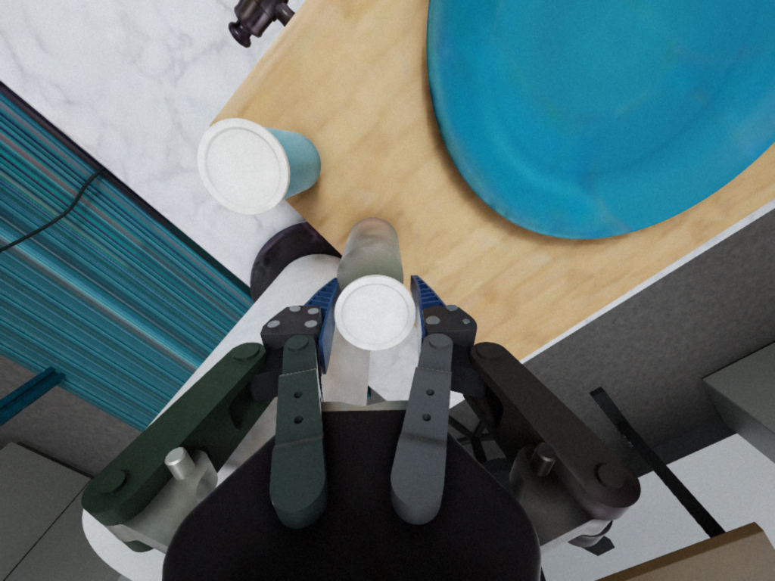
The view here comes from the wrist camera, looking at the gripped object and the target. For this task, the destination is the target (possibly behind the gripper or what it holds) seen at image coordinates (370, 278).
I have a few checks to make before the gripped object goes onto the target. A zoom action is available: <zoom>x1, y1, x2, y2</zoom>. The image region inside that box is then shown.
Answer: <zoom>300, 220, 460, 380</zoom>
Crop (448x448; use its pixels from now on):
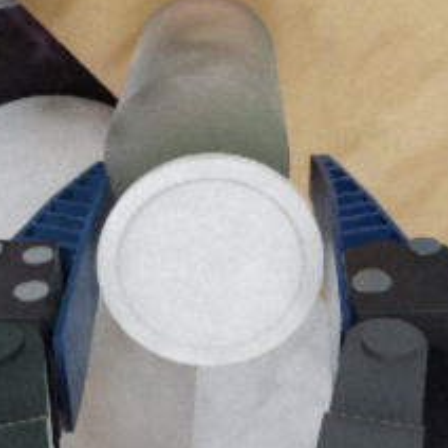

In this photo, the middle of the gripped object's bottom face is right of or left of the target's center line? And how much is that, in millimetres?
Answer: Right, 4 mm

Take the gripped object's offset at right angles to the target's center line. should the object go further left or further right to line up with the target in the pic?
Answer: further left

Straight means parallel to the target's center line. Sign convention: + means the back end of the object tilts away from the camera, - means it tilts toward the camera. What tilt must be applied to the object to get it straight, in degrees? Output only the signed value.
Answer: +4

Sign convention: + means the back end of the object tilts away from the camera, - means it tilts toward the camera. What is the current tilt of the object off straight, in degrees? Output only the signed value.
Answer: -4

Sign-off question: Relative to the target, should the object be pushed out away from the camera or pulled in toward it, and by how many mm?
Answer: In toward the camera, 10 mm

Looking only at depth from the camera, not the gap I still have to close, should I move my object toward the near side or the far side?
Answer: Toward the near side.

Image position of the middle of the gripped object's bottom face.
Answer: (211, 257)

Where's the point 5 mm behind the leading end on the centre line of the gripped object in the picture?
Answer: (211, 268)

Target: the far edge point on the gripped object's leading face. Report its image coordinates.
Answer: (207, 353)

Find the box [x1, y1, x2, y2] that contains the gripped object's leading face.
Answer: [101, 152, 321, 352]

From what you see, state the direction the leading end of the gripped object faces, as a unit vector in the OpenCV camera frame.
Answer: [-0.02, -0.37, 0.93]

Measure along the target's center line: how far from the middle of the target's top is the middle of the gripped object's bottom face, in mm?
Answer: 21 mm

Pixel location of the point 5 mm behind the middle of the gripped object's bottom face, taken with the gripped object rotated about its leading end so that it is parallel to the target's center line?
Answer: (211, 270)

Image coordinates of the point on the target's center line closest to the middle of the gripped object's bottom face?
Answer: (194, 209)

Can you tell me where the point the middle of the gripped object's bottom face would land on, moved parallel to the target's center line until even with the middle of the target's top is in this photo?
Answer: (213, 208)
